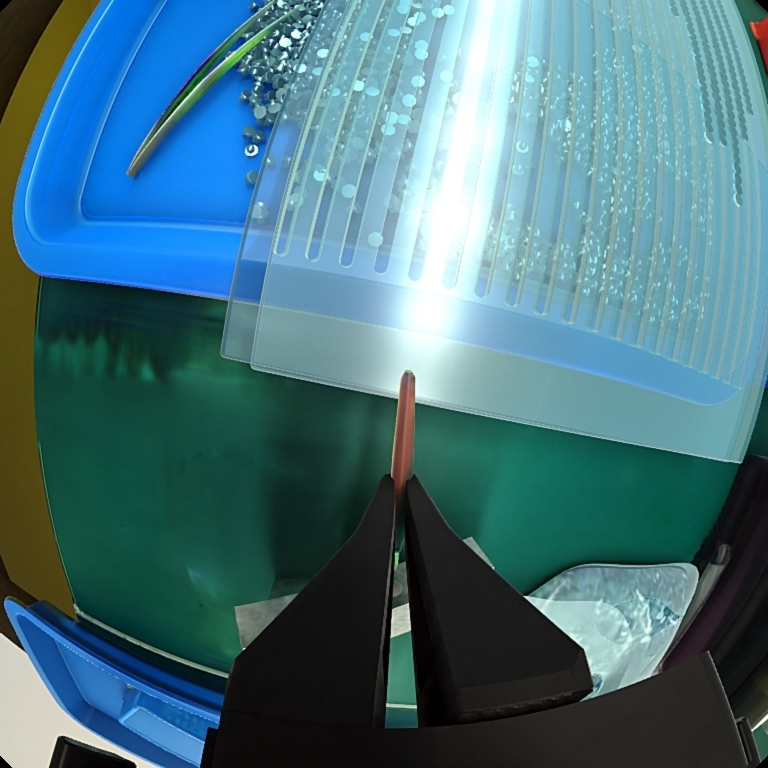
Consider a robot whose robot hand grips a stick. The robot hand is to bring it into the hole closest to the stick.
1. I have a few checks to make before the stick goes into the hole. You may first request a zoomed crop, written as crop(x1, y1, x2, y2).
crop(340, 480, 460, 600)
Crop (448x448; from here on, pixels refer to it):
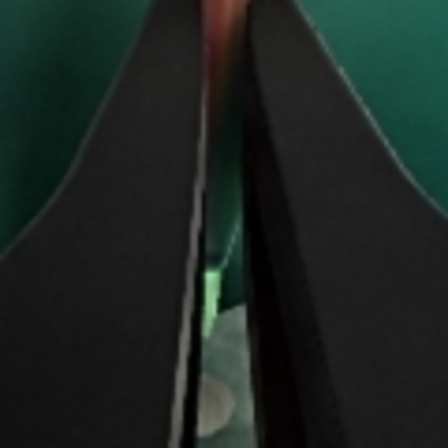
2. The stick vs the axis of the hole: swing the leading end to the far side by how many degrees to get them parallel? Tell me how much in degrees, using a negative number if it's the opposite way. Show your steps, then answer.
If it were straight, the stick would be seen about 32° from end-on
It's seen about 34° from end-on
Its tail end leans 34 - 32 = 2° to the far side, so its leading end points to the near side
Final answer: 2
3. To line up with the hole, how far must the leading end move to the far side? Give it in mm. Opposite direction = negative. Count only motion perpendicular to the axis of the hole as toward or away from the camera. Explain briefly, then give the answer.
Leading end at [204, 333], hole at [195, 404]
Gap along the axis ≈ 6.5 mm
Pushed straight in, it lands at [201, 365]
Its miss has a component of 39.1 px to the far side
Scale that way ≈ 8.11 px/mm
Offset = 39.1 / 8.11 = 4.8 mm
Final answer: -4.8
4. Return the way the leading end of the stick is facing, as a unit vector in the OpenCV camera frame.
[-0.02, 0.89, 0.46]
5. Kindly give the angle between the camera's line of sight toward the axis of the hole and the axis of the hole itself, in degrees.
29
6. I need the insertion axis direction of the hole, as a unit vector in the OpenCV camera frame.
[-0.02, 0.87, 0.49]
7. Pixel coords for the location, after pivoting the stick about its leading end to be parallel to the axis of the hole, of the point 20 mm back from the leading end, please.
[214, 219]
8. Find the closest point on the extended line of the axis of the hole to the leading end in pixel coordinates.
[198, 373]
